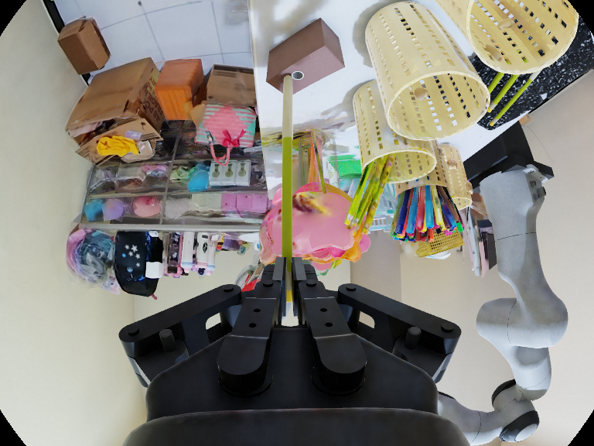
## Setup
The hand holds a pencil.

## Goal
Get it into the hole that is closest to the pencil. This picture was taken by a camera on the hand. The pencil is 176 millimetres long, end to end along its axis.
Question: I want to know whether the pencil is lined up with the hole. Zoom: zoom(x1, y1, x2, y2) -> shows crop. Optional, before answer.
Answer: zoom(230, 40, 330, 140)
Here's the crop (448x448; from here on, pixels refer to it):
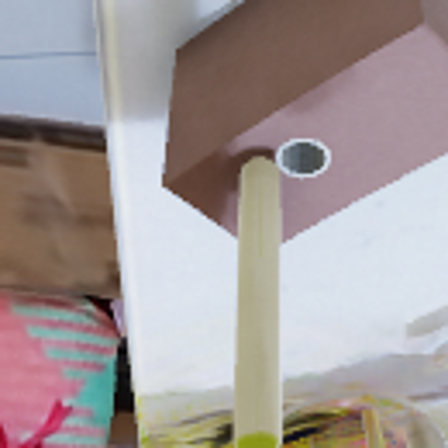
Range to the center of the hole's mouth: 22.0 cm
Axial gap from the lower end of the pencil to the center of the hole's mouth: 2.8 mm
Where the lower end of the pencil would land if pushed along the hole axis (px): (260, 156)
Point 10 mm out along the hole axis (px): (303, 192)
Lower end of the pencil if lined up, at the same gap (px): (303, 167)
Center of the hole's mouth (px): (303, 158)
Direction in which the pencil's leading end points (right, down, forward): [-0.01, -0.99, 0.17]
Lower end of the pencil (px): (260, 166)

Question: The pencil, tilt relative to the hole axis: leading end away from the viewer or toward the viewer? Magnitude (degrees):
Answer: Toward, 4°
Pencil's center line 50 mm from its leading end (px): (257, 377)
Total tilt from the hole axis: 4°
